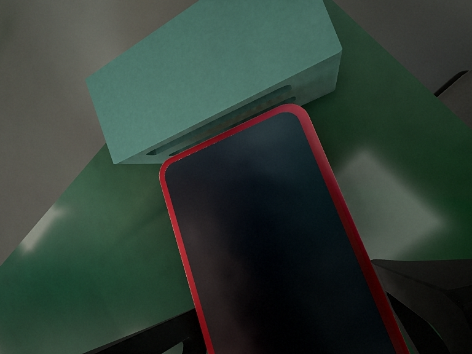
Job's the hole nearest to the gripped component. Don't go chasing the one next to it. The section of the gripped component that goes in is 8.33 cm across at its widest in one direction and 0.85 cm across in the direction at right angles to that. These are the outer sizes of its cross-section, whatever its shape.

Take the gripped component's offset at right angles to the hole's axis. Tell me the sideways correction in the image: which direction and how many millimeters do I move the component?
Left, 3.1 mm
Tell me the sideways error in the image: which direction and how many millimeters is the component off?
Right, 3.1 mm
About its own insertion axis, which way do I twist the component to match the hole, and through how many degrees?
Counterclockwise, through 2.5 degrees.
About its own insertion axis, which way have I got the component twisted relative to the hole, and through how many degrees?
Clockwise, through 2.5 degrees.
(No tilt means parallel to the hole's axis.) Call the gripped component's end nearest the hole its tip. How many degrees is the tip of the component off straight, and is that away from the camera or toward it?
7.5°, away from the camera
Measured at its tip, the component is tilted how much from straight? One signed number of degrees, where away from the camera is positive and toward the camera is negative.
+7.5°
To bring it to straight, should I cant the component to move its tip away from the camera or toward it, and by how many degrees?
Tip toward the camera, 7.5°
